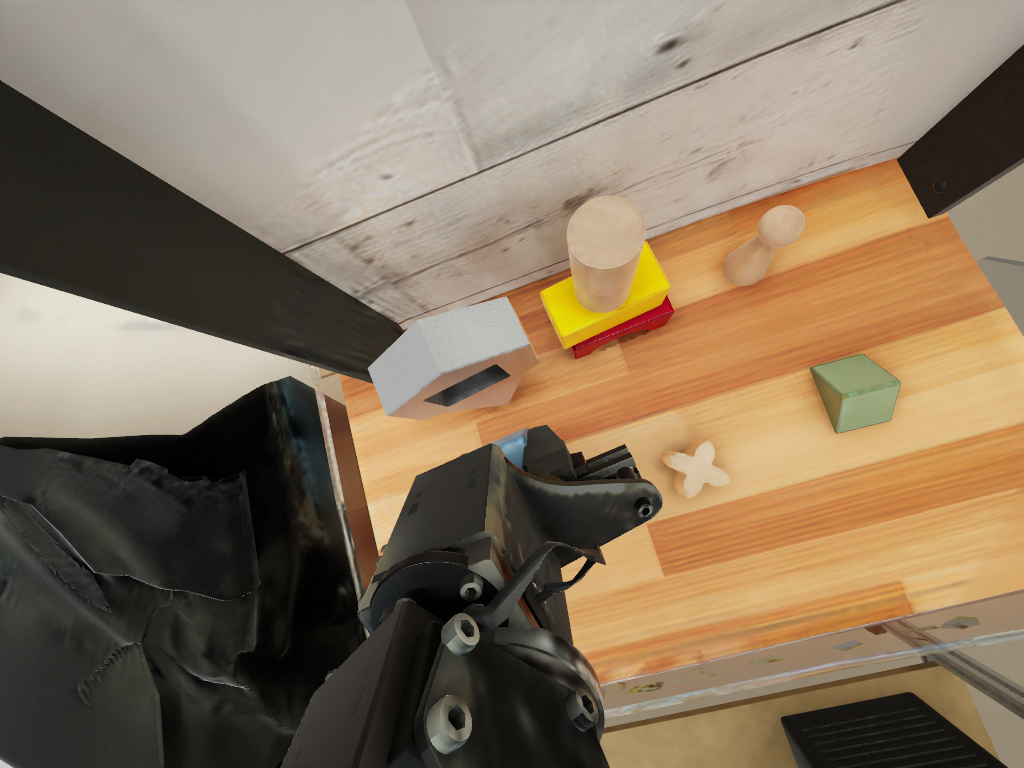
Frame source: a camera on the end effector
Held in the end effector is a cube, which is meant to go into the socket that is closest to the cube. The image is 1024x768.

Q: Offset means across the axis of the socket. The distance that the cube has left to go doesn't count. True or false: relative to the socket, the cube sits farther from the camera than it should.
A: True
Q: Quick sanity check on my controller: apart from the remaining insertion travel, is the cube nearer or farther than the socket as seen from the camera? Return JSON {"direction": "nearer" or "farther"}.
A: {"direction": "farther"}
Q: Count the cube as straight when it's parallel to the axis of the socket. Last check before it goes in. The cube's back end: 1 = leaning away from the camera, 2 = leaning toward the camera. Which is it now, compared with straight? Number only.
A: 1
